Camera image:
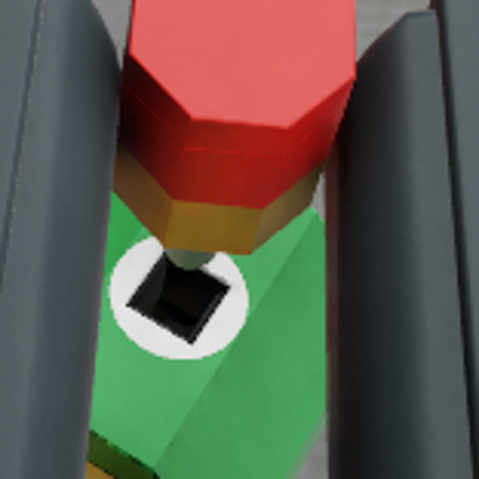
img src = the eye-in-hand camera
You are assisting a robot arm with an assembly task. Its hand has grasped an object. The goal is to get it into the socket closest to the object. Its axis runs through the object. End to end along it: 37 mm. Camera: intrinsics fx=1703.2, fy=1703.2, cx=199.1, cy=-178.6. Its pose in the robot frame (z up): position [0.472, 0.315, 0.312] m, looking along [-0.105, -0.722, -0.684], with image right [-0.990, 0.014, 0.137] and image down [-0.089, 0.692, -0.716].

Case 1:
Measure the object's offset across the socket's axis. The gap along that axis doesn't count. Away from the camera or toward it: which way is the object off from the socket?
toward
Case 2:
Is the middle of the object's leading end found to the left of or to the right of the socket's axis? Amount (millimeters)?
Left, 0.1 mm
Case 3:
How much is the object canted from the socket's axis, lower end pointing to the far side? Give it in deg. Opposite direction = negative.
+7
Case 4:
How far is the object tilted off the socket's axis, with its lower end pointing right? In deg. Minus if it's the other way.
0
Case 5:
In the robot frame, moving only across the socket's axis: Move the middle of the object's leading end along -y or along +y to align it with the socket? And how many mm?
-y, 2.8 mm
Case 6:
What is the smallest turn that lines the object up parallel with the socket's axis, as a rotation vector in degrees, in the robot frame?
[7, -2, 0]
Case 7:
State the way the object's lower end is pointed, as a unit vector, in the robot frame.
[-0.03, -0.12, -0.99]
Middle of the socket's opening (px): (179, 294)
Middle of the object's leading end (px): (188, 251)
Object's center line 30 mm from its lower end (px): (231, 75)
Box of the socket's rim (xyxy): [130, 251, 227, 340]
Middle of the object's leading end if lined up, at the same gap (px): (196, 224)
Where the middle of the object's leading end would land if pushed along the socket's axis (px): (171, 321)
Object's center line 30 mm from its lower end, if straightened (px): (241, 35)
